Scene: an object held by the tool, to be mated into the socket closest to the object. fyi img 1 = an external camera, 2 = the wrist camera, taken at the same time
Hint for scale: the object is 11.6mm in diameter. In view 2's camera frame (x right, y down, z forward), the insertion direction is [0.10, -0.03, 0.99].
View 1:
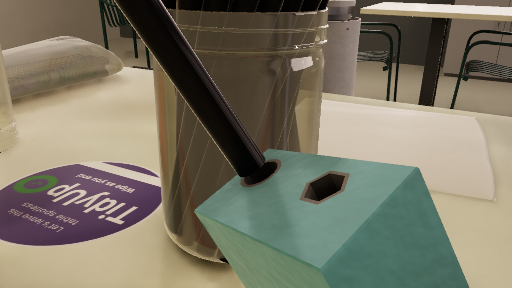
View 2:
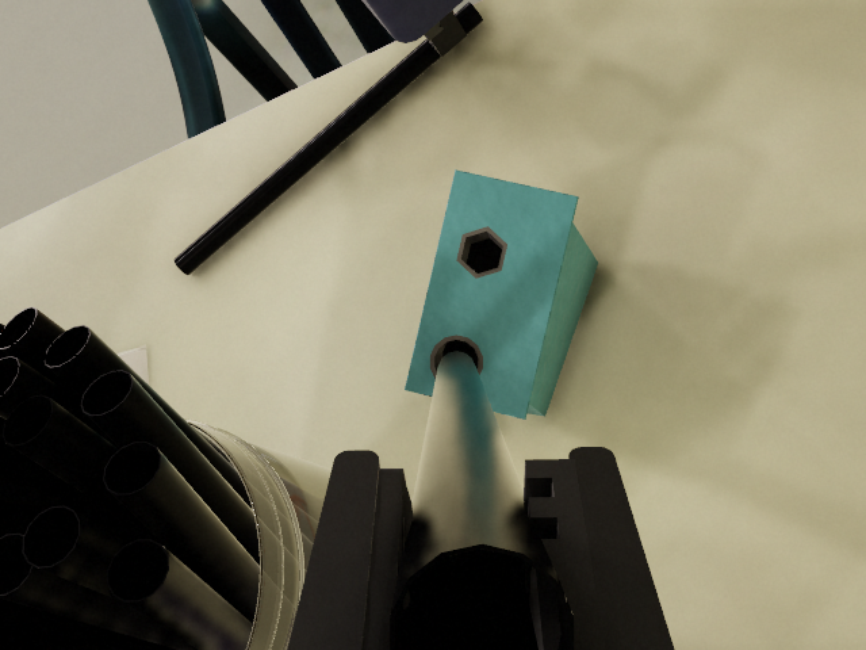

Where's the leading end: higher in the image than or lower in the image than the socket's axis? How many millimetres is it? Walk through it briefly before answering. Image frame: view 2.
Leading end at (456, 370), socket at (456, 362)
Gap along the axis ≈ 3.2 mm
Pushed straight in, it lands at (457, 369)
Its miss has a component of 7.0 px toward the bottom of the picture
Scale that way ≈ 3.26 px/mm
Offset = 7.0 / 3.26 = 2.1 mm
=> lower, 2.1 mm
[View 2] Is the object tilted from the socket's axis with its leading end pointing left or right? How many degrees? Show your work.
Leading end at (456, 370)
50 mm back along its center line: (458, 387)
If it were straight, that would be at (442, 386)
The difference has a component of 16.1 px right
At about 4.12 px/mm, that's 16.1 / 4.12 = 3.9 mm
Its rear end leans asin(3.9 / 50) = 4° that way, so its leading end points left
=> left, 4°
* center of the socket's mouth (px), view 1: (260, 172)
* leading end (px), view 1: (251, 166)
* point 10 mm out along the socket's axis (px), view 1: (247, 150)
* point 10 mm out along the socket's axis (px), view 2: (453, 364)
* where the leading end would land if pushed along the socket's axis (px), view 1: (255, 173)
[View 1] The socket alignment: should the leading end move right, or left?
right
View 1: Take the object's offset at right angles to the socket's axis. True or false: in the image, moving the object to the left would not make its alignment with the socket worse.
False
